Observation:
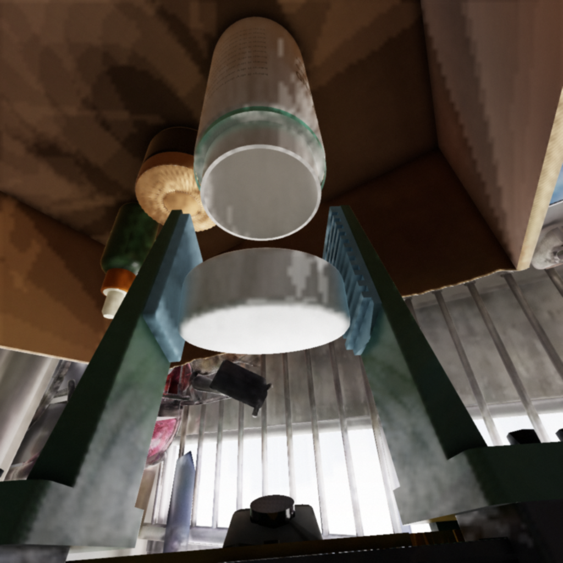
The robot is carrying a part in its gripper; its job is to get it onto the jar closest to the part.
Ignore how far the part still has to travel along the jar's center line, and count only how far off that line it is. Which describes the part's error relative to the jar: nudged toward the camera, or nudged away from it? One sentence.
It's nudged away from the camera.
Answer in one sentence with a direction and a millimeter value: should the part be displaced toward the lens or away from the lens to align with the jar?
It should be displaced 9.0 mm toward the lens.
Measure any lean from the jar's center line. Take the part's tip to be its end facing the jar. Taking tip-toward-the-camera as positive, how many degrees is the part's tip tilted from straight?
5 degrees
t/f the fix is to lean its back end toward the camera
true
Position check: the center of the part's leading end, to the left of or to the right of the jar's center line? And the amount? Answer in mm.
0.2 mm right
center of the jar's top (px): (261, 201)
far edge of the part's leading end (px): (265, 316)
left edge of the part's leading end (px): (186, 291)
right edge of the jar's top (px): (321, 201)
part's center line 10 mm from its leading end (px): (265, 318)
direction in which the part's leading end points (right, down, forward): [-0.05, -0.89, 0.46]
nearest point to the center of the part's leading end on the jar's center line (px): (263, 274)
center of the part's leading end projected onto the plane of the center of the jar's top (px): (262, 219)
